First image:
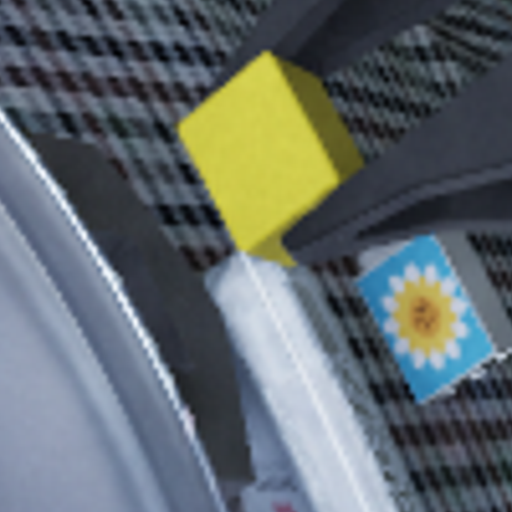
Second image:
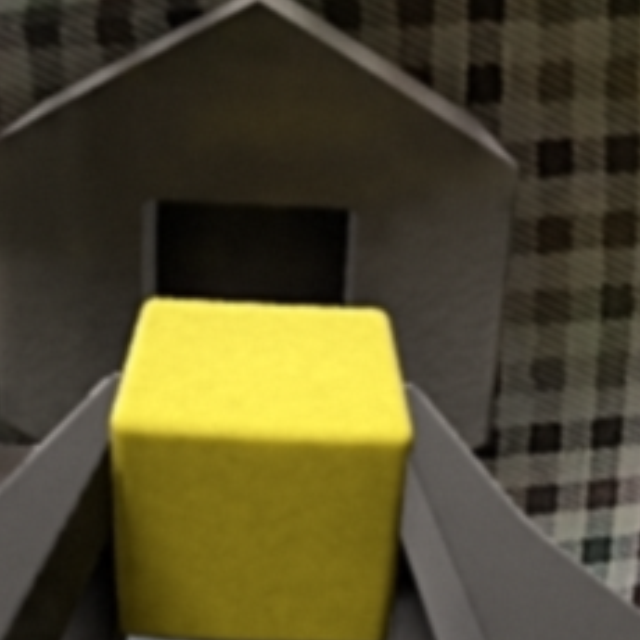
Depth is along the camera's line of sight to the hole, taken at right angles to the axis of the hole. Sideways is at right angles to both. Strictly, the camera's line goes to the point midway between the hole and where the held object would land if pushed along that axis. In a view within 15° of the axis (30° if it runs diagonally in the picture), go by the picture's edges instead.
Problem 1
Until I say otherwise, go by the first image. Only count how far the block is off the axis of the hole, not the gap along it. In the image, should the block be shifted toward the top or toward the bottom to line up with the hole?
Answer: Toward the bottom

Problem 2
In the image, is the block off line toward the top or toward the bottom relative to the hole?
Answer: Toward the top

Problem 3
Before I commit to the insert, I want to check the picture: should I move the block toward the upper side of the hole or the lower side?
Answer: Move it toward the lower side in the picture.

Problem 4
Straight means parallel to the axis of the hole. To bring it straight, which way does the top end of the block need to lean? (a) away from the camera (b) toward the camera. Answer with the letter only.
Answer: b

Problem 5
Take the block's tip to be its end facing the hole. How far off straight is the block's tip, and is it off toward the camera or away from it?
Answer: 4°, toward the camera
